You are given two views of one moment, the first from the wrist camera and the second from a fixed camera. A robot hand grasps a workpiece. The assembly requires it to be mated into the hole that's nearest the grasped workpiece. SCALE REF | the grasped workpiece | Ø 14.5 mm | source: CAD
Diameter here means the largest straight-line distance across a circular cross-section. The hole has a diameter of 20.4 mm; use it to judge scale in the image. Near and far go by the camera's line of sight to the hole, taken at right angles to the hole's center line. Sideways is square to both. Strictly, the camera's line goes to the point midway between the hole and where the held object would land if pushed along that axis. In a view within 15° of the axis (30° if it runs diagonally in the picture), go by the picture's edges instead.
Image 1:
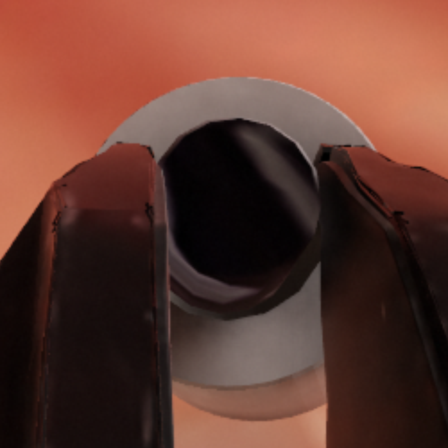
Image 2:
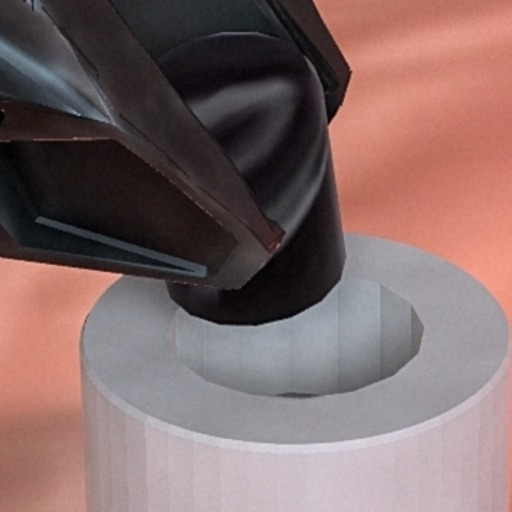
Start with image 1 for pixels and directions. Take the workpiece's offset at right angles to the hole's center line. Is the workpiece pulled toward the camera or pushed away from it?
pulled

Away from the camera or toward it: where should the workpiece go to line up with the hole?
Away from it

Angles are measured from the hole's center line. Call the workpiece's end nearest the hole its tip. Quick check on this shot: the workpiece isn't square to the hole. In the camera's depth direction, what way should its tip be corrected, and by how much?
Toward the camera, 7°

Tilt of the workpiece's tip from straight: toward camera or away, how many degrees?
Away, 7°

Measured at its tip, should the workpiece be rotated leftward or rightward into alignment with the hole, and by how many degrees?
Rightward, 9°

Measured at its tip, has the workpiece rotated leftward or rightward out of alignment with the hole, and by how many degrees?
Leftward, 9°

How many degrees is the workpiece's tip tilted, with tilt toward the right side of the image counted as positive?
-9°
